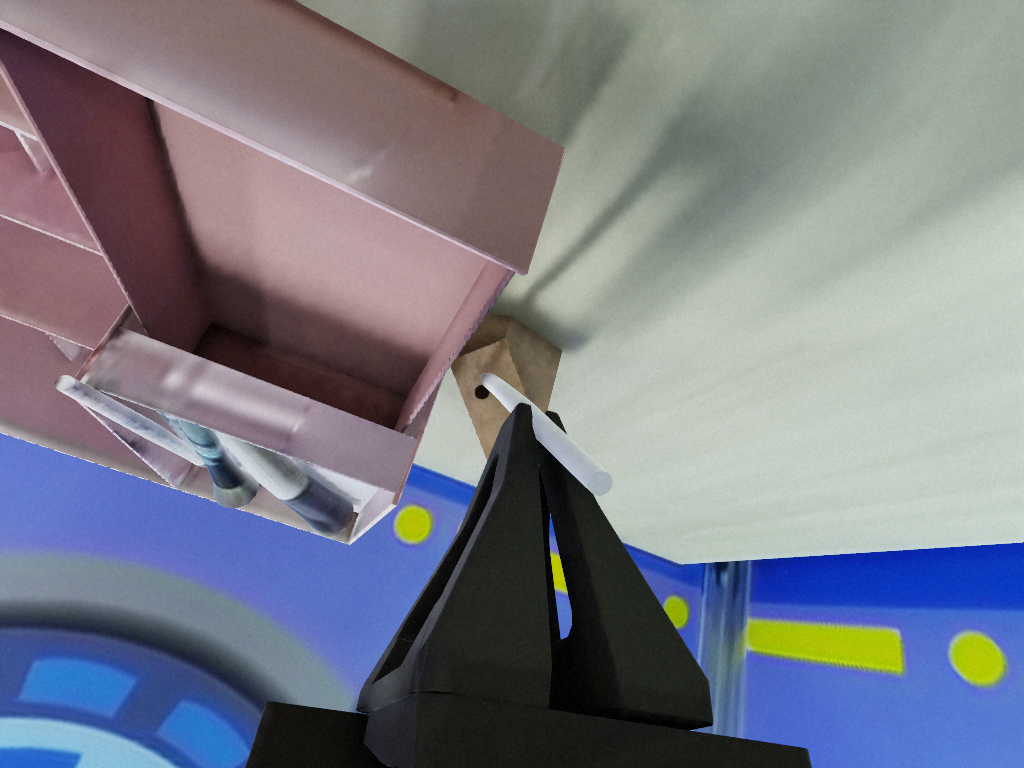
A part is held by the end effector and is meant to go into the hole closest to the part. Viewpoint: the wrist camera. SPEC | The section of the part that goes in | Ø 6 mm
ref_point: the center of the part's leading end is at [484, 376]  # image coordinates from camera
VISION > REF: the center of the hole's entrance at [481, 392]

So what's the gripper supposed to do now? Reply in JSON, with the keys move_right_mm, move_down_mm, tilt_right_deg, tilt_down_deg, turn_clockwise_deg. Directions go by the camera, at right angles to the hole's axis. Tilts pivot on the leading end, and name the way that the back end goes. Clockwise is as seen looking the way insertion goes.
{"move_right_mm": -1.1, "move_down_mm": 7.2, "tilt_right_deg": -10, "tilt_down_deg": -8, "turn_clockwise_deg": 0}
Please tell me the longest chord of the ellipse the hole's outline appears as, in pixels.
15
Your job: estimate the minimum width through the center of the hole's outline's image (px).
15
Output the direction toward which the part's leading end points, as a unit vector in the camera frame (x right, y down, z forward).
[-0.21, -0.15, 0.97]
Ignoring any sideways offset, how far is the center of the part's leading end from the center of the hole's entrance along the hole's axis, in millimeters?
Can't tell exactly when looking along the axis: roughly 0 to 16 mm. A side view would settle it.
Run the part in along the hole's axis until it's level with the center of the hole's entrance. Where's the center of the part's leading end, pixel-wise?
[484, 376]
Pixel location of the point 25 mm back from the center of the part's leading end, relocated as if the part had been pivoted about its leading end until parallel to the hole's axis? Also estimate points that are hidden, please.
[483, 375]
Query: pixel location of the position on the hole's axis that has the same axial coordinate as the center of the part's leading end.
[481, 392]
